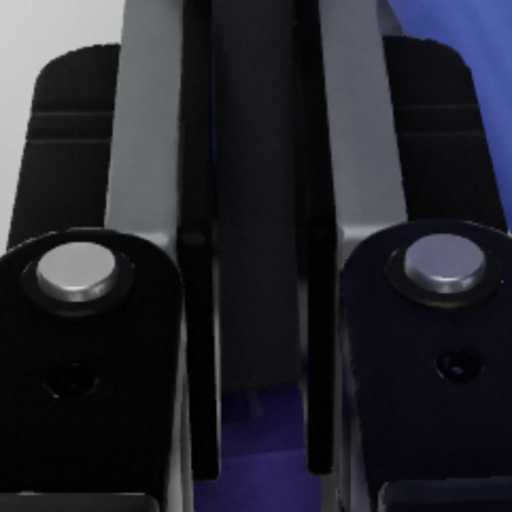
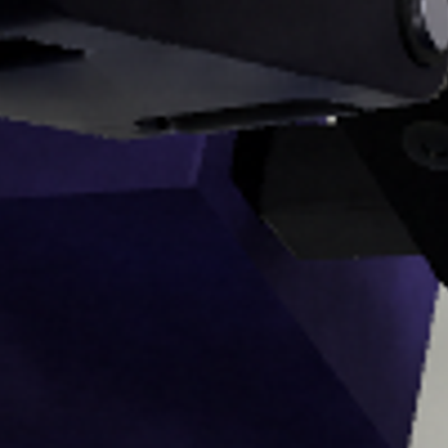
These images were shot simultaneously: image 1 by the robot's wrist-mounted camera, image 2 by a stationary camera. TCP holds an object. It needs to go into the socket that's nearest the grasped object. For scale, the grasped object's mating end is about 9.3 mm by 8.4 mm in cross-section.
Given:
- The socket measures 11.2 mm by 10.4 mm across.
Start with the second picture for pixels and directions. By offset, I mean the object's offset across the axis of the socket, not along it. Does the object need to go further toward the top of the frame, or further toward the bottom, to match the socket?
Further toward the top
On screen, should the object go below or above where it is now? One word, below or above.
above
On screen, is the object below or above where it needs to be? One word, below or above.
below
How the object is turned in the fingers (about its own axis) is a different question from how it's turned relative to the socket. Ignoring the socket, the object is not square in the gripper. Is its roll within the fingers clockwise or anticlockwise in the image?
Anticlockwise
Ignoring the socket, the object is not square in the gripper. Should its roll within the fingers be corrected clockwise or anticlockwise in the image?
Clockwise
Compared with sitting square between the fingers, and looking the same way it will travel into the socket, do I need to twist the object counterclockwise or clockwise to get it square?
clockwise
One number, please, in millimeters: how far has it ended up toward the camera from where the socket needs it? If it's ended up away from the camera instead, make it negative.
+3.5 mm
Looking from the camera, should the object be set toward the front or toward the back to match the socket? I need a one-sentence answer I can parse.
It should be set toward the back.
